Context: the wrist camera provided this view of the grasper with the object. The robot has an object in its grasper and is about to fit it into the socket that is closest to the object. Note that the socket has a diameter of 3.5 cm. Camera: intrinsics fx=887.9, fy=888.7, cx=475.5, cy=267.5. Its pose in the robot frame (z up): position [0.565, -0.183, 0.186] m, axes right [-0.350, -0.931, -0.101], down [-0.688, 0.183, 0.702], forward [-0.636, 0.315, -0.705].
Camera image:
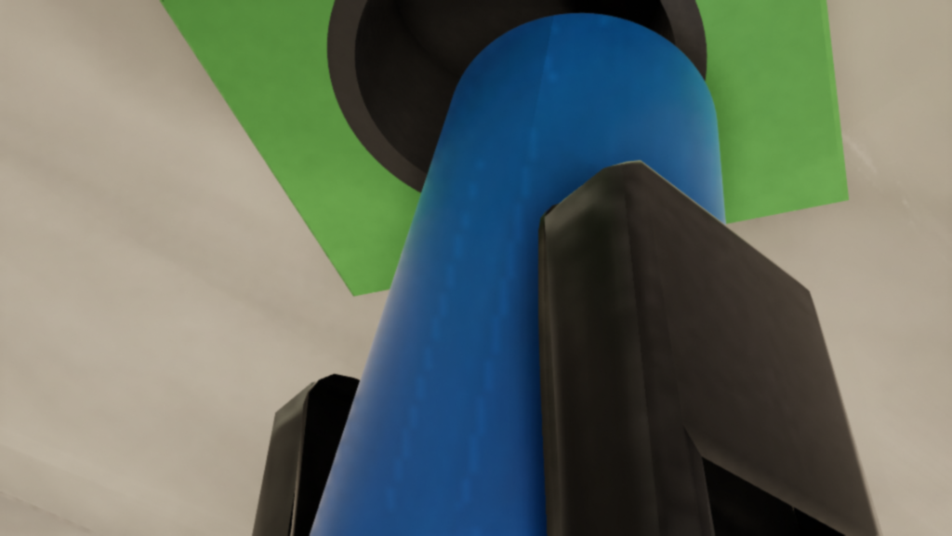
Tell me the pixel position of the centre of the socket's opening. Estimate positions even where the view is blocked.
(513, 77)
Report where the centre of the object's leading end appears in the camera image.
(580, 132)
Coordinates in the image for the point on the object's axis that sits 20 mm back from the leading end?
(566, 249)
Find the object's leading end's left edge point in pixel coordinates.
(450, 120)
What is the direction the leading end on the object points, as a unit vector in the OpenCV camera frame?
[0.15, -0.67, 0.73]
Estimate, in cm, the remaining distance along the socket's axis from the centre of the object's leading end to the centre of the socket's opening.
0.17 cm
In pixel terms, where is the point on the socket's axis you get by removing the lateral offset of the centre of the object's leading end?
(512, 86)
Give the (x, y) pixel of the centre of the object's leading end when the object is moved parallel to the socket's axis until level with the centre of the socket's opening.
(580, 123)
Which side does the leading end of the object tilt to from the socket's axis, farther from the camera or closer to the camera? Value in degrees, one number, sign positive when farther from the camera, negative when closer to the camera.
2.5
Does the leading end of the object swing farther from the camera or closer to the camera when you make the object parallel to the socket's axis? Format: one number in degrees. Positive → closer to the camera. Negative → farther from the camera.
2.5
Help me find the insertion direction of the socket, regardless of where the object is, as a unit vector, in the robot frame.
[0.00, 0.00, -1.00]
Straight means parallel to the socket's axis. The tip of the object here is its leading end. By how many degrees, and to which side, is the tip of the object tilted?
3.0° to the right
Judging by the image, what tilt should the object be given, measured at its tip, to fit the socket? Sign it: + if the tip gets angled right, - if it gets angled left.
-3.0°
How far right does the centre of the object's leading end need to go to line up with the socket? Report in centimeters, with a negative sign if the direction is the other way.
-0.79
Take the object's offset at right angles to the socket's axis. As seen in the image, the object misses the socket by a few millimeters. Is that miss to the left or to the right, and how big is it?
To the right, 7.9 mm
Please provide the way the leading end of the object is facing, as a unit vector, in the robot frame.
[-0.06, -0.03, -1.00]
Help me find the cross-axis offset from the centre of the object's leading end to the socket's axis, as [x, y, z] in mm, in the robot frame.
[8.0, 5.3, 0.0]
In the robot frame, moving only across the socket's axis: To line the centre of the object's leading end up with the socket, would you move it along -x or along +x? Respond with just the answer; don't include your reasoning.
+x
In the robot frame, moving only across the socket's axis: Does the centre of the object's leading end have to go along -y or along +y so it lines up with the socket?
+y
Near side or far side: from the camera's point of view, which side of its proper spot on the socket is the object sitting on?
Far side
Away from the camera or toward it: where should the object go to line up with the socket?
Toward it
